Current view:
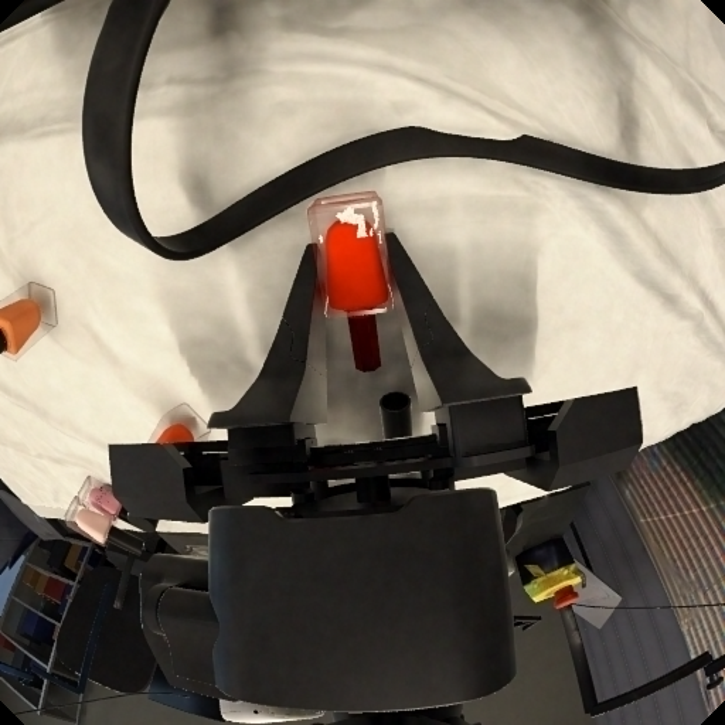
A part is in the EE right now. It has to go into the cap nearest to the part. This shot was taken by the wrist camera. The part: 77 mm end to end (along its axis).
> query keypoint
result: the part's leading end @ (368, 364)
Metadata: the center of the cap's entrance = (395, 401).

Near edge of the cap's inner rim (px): (396, 410)
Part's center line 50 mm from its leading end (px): (353, 262)
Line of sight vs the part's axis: 56°
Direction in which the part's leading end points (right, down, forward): [0.12, 0.82, 0.56]
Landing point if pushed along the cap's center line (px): (374, 407)
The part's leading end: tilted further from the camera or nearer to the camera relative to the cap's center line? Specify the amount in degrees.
Further, 1°
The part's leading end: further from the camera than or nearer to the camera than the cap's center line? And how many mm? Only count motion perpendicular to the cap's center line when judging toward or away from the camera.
Nearer, 2.8 mm
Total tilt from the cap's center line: 1°
